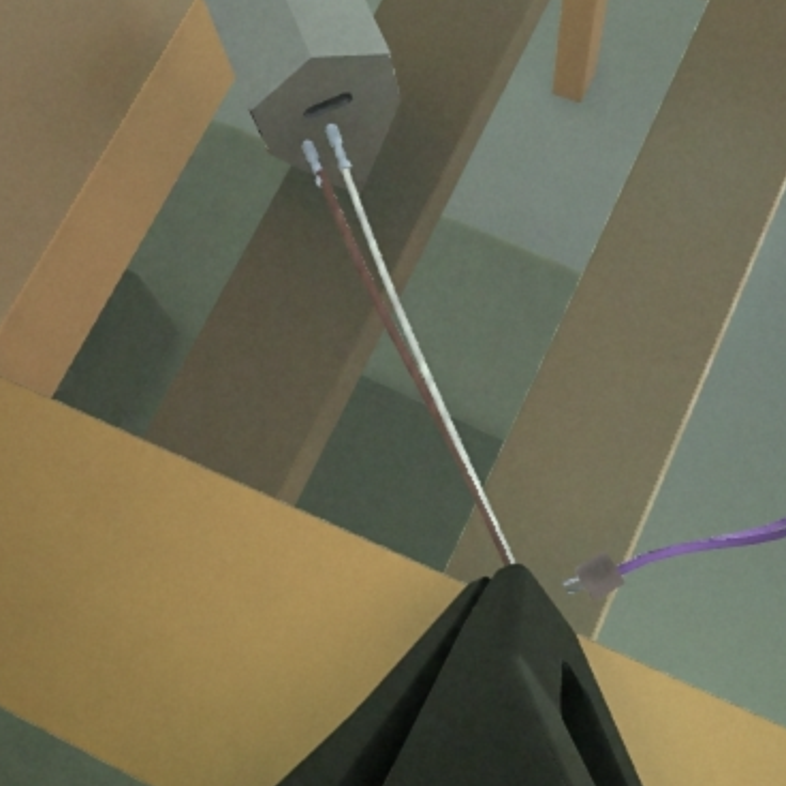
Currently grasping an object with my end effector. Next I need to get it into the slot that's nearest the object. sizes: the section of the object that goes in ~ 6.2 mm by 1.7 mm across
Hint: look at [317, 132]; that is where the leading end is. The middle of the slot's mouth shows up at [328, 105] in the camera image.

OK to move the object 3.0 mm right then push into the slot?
Not yet. Tilt the object's back end 4° closer to the camera, pivoting on its leading end. Roll it 31° clockwise, as seen from its back end. Then make that move, and slide it straight in.

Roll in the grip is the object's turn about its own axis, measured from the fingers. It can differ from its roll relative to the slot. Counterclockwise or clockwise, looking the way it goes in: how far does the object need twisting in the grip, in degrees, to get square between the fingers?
clockwise, 10 degrees
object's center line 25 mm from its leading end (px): [380, 282]
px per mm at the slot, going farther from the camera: 4.0
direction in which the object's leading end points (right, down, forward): [-0.37, -0.88, 0.29]
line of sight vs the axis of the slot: 56°
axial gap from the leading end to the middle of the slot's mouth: 3.5 mm
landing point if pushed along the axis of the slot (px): [309, 113]
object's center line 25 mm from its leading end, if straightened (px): [379, 276]
